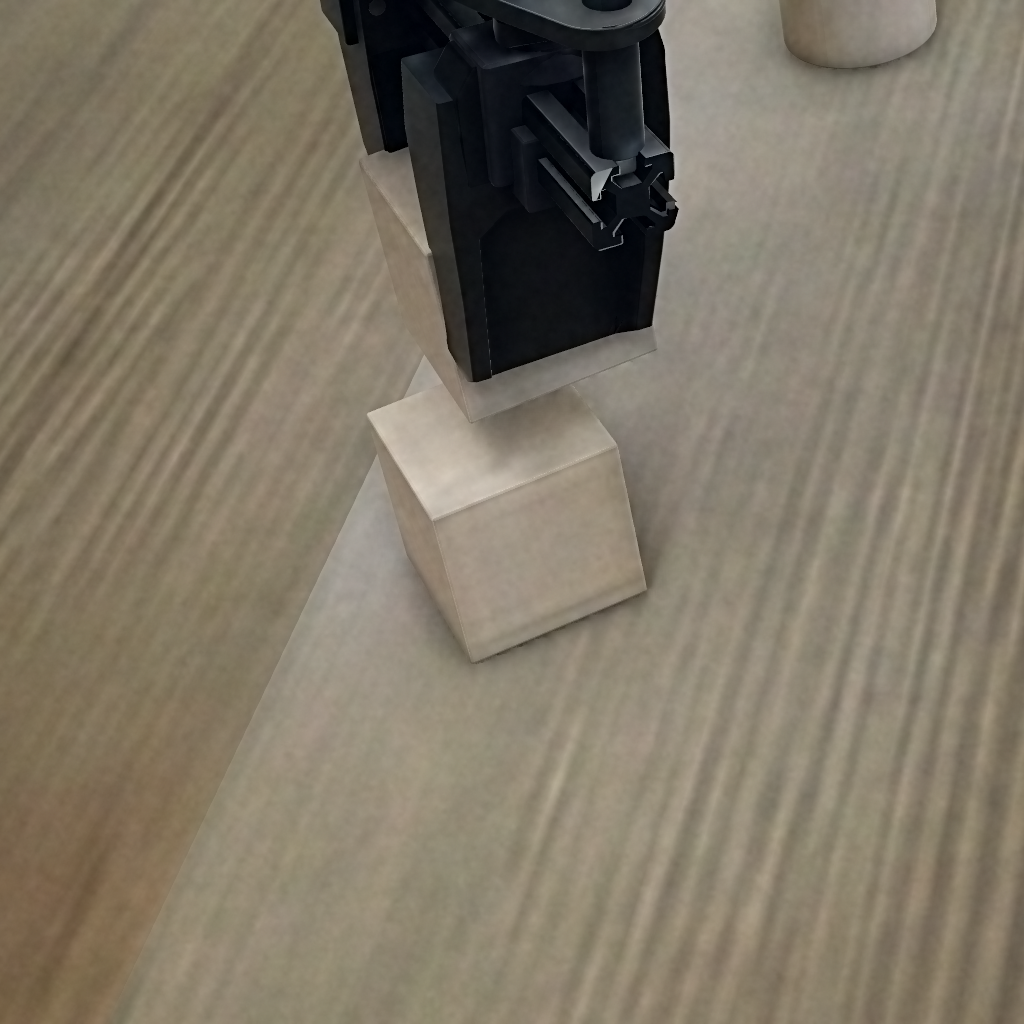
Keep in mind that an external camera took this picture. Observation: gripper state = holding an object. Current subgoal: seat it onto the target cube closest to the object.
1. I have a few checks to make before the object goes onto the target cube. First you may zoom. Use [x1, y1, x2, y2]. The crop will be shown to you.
[270, 150, 830, 710]
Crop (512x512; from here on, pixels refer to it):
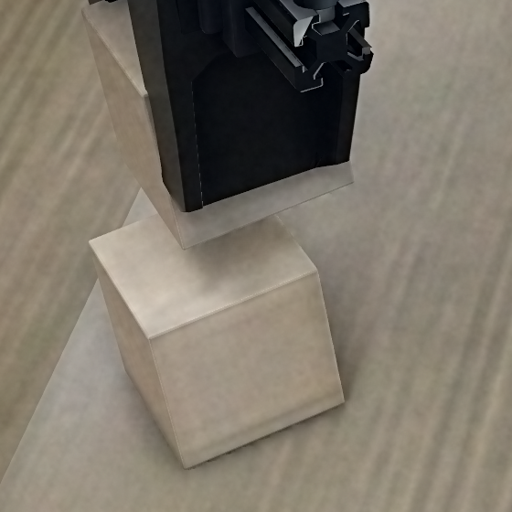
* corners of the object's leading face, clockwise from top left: (121, 159), (285, 95), (356, 183), (183, 252)
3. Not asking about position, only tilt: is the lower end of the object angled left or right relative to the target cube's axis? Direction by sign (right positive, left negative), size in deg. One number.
0.5
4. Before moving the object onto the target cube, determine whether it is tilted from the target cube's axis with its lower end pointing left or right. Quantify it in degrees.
right, 0.5 degrees
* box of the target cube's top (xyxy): [86, 175, 319, 338]
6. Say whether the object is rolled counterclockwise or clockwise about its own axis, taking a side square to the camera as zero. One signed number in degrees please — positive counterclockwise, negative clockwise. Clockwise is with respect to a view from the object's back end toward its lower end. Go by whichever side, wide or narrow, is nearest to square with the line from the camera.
13.7
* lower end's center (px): (236, 170)
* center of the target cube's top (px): (199, 253)
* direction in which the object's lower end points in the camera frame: [0.19, 0.75, 0.63]
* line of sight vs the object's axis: 54.9 degrees
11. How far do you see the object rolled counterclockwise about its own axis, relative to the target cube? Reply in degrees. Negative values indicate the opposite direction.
-0.6
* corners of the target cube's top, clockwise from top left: (86, 239), (248, 175), (319, 268), (146, 338)
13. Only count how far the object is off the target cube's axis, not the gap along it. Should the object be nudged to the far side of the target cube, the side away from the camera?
No
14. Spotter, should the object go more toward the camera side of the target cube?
Yes
